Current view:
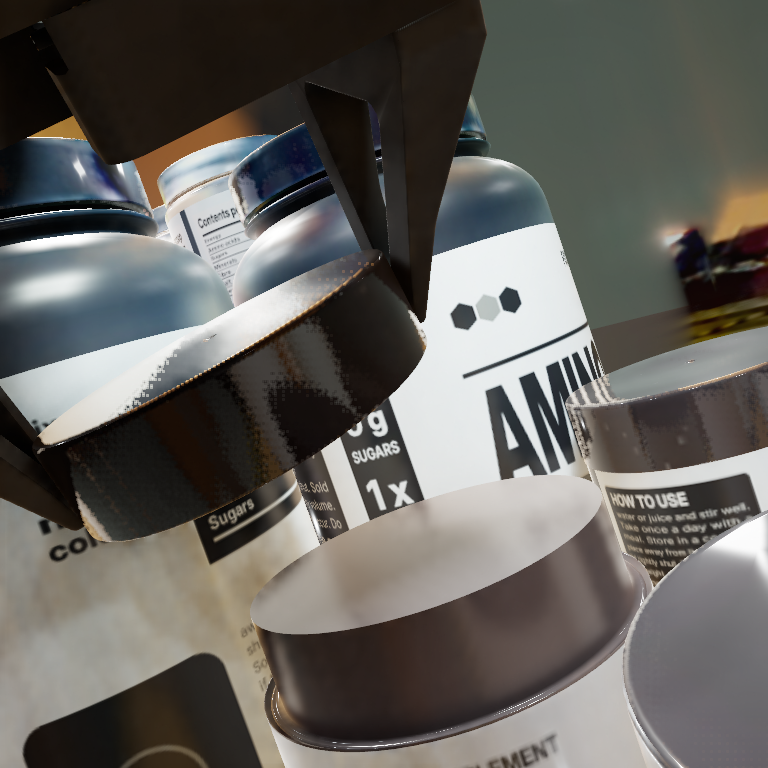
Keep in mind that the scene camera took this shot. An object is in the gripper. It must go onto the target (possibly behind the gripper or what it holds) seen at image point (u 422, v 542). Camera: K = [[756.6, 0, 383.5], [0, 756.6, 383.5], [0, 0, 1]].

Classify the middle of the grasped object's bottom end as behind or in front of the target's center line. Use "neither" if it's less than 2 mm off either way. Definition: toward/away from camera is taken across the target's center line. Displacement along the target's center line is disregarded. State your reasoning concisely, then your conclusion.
Leading end at x=261, y=423, target at x=422, y=542
Gap along the axis ≈ 37.5 mm
Pushed straight on, it lands at x=311, y=564
Its miss has a component of 19.1 px away from the viewer
Scale that way ≈ 1.08 px/mm
Offset = 19.1 / 1.08 = 17.7 mm
Final answer: Behind
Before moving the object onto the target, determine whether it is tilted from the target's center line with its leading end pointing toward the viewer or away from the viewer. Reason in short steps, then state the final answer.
If it were straight, the object would be seen about 87° from end-on
It's seen about 77° from end-on
Its top leans 87 - 77 = 10° toward the viewer, so its leading end points away from the viewer
Final answer: Away
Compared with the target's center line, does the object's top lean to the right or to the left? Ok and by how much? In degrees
Left, 10°
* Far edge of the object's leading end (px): x=253, y=388
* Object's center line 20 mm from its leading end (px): x=219, y=354
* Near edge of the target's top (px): x=461, y=597
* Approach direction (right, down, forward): [0.33, 0.94, 0.06]
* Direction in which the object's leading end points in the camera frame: [0.46, 0.85, 0.26]
